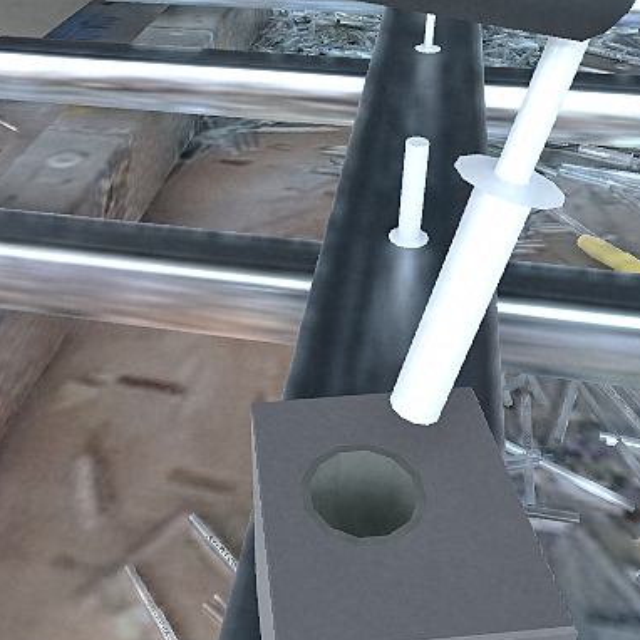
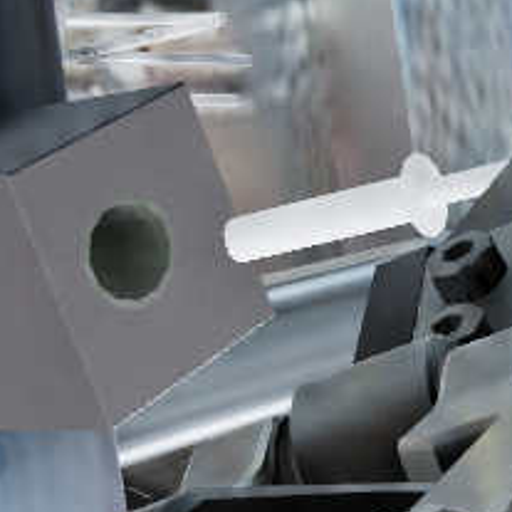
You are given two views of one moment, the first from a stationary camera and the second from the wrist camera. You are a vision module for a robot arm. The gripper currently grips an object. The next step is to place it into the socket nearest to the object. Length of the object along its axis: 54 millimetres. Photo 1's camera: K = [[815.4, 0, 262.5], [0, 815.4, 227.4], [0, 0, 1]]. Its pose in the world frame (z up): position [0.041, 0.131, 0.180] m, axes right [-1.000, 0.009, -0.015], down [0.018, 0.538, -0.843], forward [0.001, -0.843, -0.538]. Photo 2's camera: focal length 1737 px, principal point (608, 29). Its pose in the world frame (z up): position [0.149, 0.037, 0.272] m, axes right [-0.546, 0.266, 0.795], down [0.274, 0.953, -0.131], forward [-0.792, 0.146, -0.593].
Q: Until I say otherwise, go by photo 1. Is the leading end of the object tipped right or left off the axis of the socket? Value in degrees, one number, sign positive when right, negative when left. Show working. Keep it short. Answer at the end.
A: Leading end at (414, 406)
30 mm back along its center line: (538, 112)
If it were straight, that would be at (449, 111)
The difference has a component of 92.0 px right
At about 13.76 px/mm, that's 92.0 / 13.76 = 6.7 mm
Its tail end leans asin(6.7 / 30) = 13° that way, so its leading end points left
So: -13

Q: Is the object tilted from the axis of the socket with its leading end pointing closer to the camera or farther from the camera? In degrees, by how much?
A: 6° closer

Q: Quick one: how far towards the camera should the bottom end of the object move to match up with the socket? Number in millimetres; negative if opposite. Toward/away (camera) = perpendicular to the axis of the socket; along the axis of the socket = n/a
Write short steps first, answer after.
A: Photo 1: leading end at (414, 406), socket at (363, 491)
Photo 2: leading end at (238, 239), socket at (130, 251)
Let g be the gap along the axis, d the offset away from photo 1's camera, and s the offset to the right in photo 1
s ≈ 4.2 mm
In photo 1 it looks 8.2 mm out along the axis: 0.64 g + 0.77 d - 0.03 s = 8.2
In photo 2 it looks -0.2 mm across the axis (down is positive): -0.99 d - 0.1 s = -0.2
Solving: g = 13.3 mm, d = -0.2 mm
So: -0.2
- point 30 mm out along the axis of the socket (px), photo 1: (381, 252)
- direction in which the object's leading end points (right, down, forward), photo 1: [-0.22, 0.85, 0.48]
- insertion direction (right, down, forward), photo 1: [0.02, 0.84, 0.54]
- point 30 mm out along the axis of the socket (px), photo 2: (316, 234)
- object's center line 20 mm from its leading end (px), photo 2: (391, 202)
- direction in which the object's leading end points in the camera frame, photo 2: [-0.89, 0.25, 0.39]
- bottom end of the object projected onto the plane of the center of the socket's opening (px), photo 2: (160, 246)
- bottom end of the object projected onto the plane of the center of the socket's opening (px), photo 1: (403, 500)
